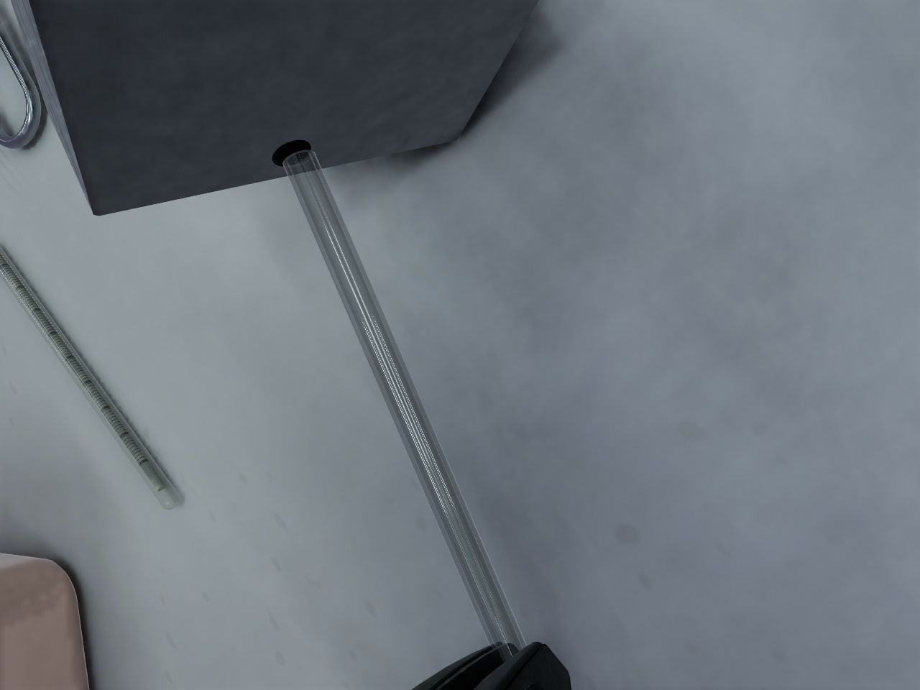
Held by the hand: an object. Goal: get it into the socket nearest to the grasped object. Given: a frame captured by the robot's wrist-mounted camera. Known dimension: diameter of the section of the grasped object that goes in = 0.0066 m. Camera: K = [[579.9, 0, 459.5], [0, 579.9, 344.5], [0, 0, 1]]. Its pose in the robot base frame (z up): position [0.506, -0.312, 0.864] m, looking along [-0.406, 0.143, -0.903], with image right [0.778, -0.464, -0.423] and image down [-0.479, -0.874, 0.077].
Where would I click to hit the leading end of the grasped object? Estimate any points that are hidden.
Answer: x=298, y=158

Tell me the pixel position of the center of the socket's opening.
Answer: x=291, y=153

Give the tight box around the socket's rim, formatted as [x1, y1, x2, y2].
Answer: [272, 139, 311, 166]

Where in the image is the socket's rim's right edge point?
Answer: x=310, y=144

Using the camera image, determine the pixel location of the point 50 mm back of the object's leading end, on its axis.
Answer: x=399, y=393

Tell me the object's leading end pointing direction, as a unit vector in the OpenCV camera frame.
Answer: [-0.40, -0.92, 0.02]

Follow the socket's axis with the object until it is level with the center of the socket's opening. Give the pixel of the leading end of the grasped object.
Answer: x=293, y=147

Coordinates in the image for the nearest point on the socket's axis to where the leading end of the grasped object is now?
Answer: x=297, y=164

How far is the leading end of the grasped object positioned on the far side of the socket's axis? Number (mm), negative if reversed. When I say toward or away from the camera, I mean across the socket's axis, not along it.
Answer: -1.8

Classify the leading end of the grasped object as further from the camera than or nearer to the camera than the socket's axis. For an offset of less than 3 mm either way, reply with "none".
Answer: none

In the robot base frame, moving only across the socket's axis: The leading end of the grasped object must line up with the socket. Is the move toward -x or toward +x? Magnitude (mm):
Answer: -x, 1.6 mm

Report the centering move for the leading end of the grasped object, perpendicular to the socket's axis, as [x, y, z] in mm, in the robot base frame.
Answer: [-1.6, 0.0, -1.2]

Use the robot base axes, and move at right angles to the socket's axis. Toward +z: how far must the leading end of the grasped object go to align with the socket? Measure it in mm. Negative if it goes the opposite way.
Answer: -1.2

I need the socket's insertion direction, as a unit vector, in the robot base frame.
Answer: [0.00, 1.00, 0.00]

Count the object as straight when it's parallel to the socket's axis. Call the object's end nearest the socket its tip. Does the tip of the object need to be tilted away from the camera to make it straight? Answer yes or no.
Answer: yes

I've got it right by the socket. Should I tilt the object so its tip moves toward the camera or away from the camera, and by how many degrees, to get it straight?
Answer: Tip away from the camera, 8°

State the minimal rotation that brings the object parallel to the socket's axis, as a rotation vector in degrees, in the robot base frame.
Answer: [-5, 0, 7]
